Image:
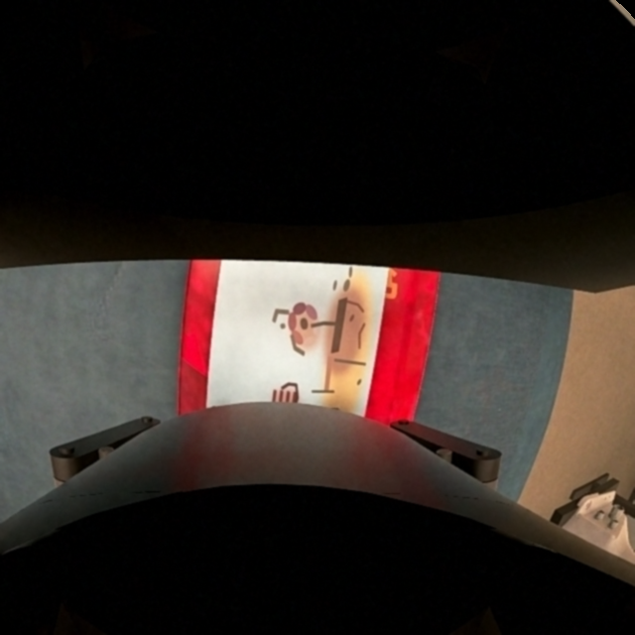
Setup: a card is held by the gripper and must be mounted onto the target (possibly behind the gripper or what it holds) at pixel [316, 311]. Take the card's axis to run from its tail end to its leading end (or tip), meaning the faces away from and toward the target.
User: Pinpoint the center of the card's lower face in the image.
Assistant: (297, 331)

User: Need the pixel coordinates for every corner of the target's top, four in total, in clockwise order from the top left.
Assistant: (239, 142), (430, 183), (385, 461), (197, 447)

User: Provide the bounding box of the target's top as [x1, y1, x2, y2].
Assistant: [197, 142, 430, 461]

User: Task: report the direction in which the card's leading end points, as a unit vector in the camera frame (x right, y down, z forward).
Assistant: [-0.14, -0.07, 0.99]

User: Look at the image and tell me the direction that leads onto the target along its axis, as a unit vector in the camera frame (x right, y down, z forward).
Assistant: [-0.15, -0.08, 0.99]

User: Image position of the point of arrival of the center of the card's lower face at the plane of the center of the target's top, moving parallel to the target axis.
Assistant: (296, 329)

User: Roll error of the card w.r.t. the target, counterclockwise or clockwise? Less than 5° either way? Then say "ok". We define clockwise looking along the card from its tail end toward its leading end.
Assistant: ok

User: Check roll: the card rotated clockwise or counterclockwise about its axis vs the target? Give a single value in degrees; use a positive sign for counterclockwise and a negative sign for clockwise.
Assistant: 0

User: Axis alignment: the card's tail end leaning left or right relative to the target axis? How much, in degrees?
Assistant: Left, 1°

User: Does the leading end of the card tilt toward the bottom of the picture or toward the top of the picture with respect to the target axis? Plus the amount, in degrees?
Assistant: Down, 1°

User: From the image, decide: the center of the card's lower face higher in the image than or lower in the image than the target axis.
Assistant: Lower

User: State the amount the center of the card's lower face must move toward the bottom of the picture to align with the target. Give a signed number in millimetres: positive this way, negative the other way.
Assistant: -10.2
